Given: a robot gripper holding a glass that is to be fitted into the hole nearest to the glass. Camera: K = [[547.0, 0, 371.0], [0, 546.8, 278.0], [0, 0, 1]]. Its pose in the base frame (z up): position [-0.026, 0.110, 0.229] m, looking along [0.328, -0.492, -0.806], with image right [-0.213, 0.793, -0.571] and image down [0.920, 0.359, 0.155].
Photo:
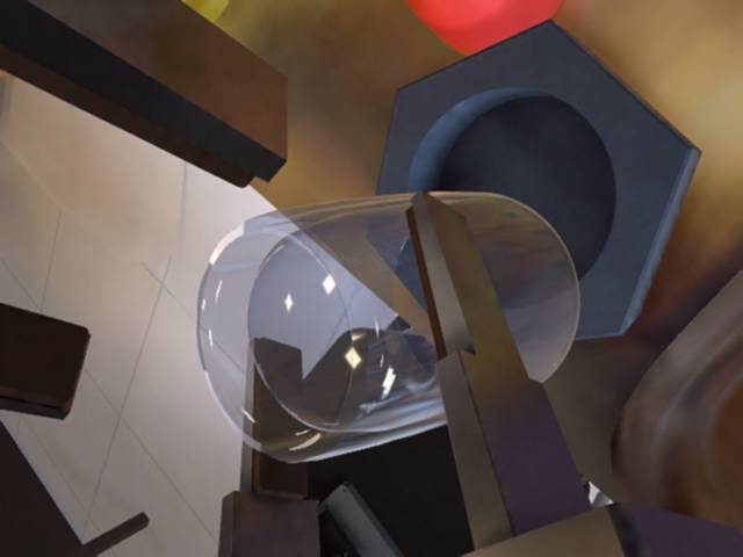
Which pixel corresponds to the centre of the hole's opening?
[499, 201]
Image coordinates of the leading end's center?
[475, 297]
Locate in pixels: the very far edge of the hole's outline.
[410, 231]
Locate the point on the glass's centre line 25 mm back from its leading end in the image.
[442, 303]
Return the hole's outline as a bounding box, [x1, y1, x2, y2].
[406, 88, 616, 308]
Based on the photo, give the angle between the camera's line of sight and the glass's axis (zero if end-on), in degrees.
27
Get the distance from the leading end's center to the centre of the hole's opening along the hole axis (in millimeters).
7
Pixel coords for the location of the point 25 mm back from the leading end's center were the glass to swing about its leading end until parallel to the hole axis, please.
[444, 310]
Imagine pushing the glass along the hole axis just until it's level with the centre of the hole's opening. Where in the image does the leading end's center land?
[482, 293]
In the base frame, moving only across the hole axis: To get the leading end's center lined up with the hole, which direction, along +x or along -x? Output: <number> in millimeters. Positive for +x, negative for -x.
-36
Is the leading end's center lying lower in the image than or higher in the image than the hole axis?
Lower
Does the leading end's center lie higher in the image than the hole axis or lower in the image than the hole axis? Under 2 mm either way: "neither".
Lower
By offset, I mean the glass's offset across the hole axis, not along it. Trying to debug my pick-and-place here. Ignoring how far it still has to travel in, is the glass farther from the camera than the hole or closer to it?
Farther
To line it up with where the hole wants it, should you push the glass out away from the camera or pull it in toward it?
Pull in
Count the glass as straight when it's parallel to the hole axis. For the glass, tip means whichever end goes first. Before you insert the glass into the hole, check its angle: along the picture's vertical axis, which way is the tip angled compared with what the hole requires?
Down
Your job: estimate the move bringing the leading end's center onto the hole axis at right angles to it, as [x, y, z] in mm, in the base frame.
[-35.6, -4.3, 0.0]
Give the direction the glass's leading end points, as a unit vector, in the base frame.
[0.07, 0.06, -1.00]
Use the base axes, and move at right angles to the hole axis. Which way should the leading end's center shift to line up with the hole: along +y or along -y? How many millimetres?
4 mm -y
